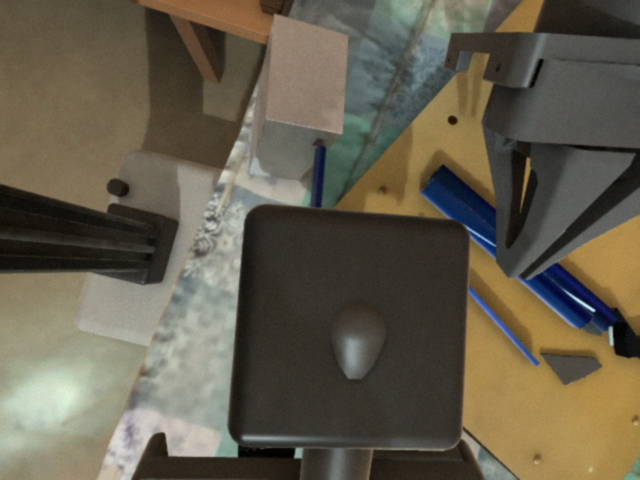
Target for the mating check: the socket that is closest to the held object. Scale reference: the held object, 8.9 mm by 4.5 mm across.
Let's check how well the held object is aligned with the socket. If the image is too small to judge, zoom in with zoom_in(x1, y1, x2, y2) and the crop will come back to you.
zoom_in(270, 100, 370, 200)
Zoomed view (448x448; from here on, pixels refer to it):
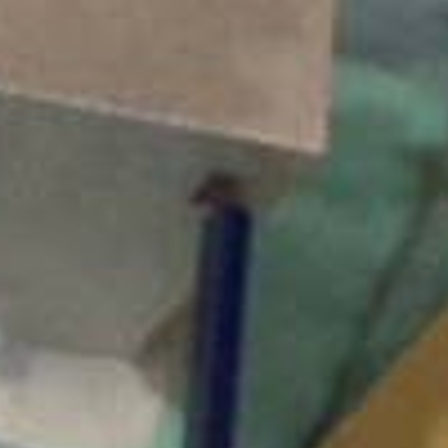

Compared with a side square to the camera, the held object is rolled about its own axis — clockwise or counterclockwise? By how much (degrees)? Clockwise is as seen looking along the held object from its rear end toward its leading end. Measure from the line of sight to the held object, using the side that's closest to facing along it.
Can't tell exactly from this view: probably between 42.0 deg clockwise and 11.0 deg clockwise. A closer look or another angle would help.

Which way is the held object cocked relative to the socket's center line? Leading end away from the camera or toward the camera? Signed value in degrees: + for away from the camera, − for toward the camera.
-8.2

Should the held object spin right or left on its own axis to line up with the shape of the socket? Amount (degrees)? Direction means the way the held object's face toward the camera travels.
Unclear from this view: somewhere between 24.0 deg left and 7.0 deg right. I'd look again from closer, or from another side.

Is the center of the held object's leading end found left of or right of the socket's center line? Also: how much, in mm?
Right, 0.3 mm
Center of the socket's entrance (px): (225, 191)
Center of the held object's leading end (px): (226, 212)
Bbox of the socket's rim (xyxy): [186, 170, 266, 212]
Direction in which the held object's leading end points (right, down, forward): [0.08, -1.00, -0.05]
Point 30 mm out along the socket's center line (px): (210, 422)
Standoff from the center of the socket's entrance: 1.9 mm
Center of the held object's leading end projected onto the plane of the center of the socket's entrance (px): (227, 198)
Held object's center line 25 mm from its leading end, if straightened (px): (214, 403)
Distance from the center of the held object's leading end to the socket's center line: 2.0 mm
